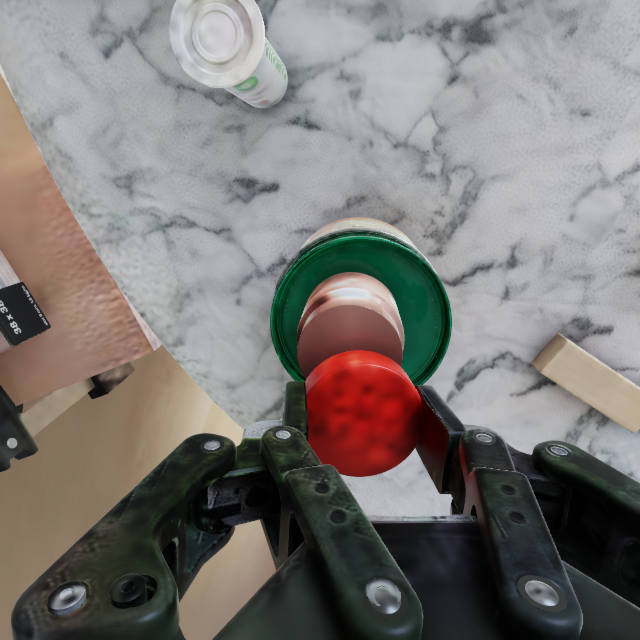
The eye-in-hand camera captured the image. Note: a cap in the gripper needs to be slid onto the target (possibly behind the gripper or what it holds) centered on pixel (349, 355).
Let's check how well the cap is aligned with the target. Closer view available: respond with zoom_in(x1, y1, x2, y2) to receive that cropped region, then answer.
zoom_in(260, 270, 540, 550)
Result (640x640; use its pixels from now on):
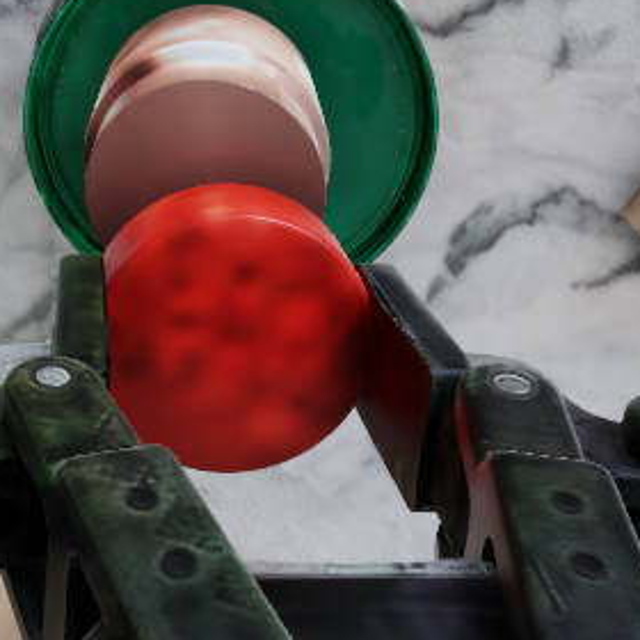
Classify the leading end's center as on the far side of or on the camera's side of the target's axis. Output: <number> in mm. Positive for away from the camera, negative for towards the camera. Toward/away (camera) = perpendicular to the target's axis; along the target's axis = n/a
+18
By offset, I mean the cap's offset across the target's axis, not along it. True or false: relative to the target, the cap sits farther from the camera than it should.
True
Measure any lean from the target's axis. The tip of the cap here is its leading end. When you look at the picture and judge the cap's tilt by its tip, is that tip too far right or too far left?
The tip is too far left.
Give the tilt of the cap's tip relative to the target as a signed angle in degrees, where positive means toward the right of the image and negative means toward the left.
-7°
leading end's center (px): [222, 309]
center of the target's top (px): [204, 195]
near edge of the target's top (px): [206, 78]
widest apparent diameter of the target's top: 242 px
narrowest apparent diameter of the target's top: 223 px
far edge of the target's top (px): [203, 303]
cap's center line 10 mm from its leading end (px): [230, 338]
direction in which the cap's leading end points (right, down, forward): [-0.05, -0.26, 0.96]
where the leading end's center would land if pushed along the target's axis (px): [222, 292]
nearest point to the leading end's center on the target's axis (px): [203, 209]
